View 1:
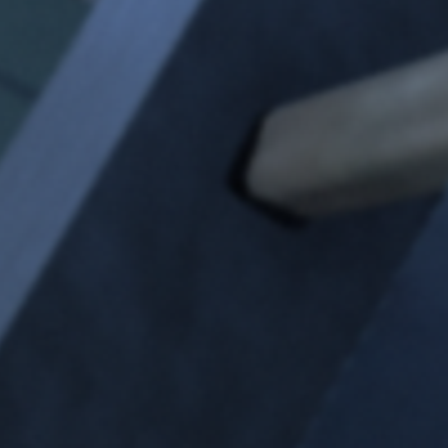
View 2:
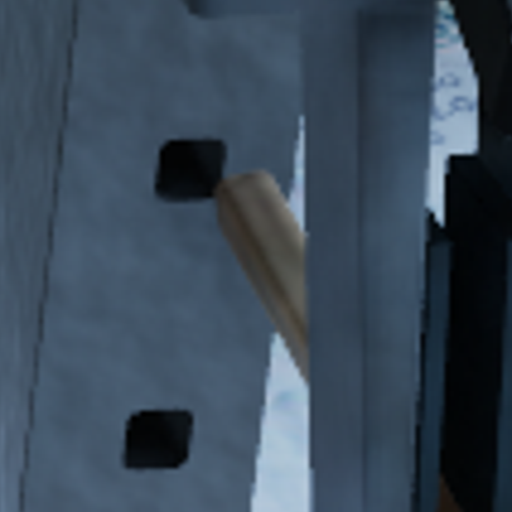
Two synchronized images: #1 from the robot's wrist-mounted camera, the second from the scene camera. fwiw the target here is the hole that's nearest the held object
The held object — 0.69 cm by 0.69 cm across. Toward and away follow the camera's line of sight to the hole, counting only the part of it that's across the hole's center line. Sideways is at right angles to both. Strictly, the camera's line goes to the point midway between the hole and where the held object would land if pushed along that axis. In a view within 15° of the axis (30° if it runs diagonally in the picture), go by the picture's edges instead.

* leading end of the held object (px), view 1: x=287, y=166
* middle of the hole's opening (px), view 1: x=284, y=169
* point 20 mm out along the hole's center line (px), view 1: x=380, y=139
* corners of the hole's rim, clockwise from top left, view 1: x=267, y=100, x=348, y=154, x=301, y=239, x=218, y=185
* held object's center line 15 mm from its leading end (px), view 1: x=366, y=145
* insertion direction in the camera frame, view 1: [-0.39, 0.13, 0.91]
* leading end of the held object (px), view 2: x=240, y=192
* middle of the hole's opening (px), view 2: x=190, y=169
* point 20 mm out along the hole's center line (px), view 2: x=240, y=254
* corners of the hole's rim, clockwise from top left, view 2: x=160, y=139, x=227, y=137, x=220, y=199, x=152, y=202
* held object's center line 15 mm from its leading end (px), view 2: x=276, y=256
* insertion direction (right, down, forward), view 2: [-0.32, -0.43, 0.84]
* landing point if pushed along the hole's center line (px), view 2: x=214, y=148
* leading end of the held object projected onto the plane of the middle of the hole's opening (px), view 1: x=242, y=181
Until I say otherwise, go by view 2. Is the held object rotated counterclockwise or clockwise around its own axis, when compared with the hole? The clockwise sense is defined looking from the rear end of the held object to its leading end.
counterclockwise
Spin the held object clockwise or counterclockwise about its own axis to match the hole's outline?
clockwise
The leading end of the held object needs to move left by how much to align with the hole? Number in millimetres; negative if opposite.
4
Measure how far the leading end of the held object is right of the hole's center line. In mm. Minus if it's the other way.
4
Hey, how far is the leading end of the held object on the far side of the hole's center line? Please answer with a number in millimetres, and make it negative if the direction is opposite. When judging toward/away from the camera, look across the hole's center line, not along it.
-1
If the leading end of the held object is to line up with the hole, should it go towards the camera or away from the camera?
away
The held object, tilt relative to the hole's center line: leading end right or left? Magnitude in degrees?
1° right
